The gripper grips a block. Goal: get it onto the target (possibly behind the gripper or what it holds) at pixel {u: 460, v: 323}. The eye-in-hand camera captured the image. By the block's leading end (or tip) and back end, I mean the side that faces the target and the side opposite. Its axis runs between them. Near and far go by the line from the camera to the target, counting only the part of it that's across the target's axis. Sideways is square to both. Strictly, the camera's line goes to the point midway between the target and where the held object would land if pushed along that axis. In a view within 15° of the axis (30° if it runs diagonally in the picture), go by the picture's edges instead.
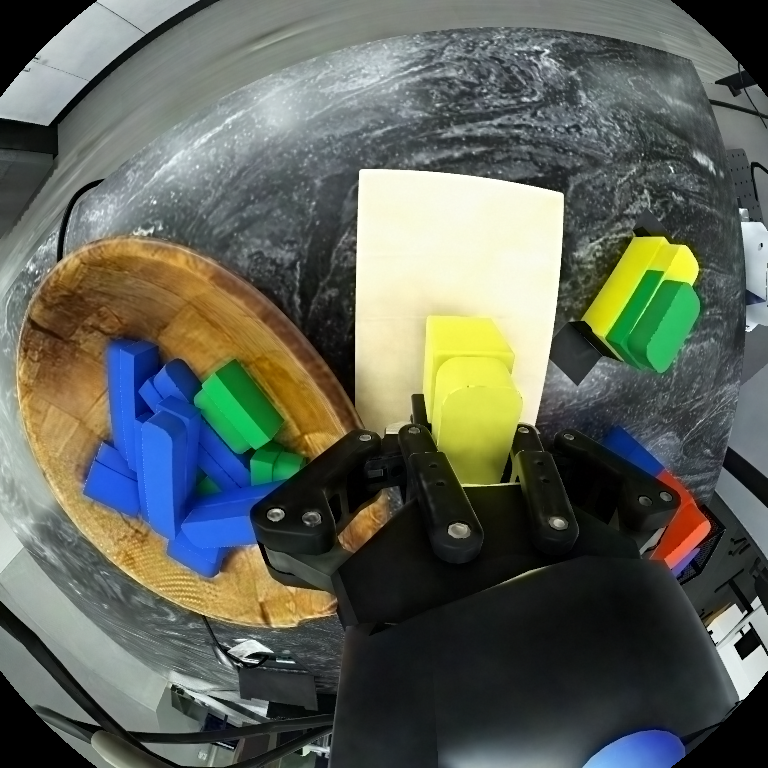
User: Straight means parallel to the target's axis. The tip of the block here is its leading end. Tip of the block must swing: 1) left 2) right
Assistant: 1
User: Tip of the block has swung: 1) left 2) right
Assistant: 2
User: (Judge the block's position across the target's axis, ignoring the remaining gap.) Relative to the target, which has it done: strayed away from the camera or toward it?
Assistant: away
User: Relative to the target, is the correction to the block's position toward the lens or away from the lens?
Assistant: Toward the lens
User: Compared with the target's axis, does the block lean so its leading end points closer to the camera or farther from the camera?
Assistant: closer
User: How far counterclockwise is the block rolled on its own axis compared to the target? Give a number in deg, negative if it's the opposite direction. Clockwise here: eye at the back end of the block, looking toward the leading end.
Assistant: 2
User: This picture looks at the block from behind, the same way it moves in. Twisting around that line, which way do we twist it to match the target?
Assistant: Clockwise.
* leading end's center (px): (451, 400)
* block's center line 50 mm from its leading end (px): (464, 468)
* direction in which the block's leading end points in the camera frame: [0.05, -0.52, 0.85]
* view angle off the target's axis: 15°
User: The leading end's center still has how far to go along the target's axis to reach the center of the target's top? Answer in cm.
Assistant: Hard to tell when looking along the axis: roughly 0.40 to 2.20 cm. A side view would help.
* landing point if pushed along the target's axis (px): (448, 393)
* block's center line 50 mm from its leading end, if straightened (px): (469, 450)
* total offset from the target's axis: 4.00 cm
